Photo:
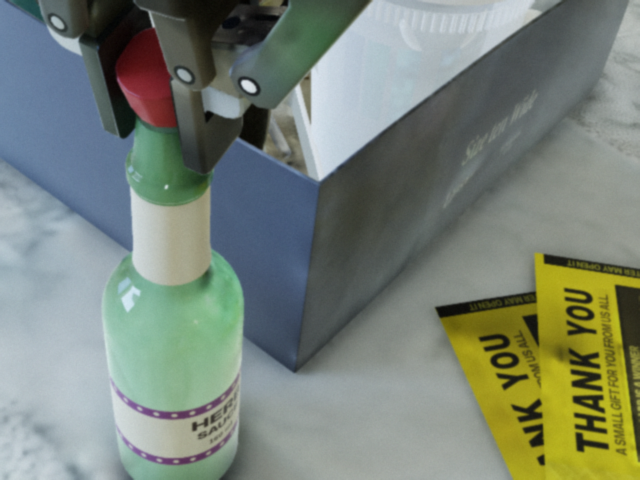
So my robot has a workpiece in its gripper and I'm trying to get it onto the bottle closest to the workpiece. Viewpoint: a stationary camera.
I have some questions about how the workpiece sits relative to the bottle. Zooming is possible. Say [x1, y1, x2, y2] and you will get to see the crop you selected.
[110, 40, 250, 180]
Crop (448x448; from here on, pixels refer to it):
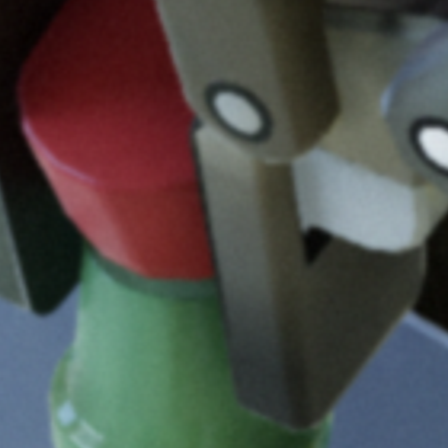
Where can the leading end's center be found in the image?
(199, 166)
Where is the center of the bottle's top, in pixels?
(187, 234)
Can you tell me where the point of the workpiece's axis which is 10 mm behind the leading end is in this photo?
(171, 100)
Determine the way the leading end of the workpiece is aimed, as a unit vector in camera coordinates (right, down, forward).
[0.09, 0.40, 0.91]
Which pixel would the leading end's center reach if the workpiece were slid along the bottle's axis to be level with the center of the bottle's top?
(201, 223)
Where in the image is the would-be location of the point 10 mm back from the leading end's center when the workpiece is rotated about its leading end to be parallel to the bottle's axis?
(197, 69)
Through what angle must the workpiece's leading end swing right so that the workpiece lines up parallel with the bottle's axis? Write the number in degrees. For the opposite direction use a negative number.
-13
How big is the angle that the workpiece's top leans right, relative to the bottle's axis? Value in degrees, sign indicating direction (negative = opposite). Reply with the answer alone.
-13
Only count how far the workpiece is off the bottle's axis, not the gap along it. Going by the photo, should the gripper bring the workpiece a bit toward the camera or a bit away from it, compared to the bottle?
A bit toward the camera, 1.6 mm.
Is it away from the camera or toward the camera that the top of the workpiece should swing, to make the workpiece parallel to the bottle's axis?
away
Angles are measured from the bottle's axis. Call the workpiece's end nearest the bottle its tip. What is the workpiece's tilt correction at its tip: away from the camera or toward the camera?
The tip needs 19° toward the camera.
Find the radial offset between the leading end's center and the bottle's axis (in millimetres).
2.0 mm
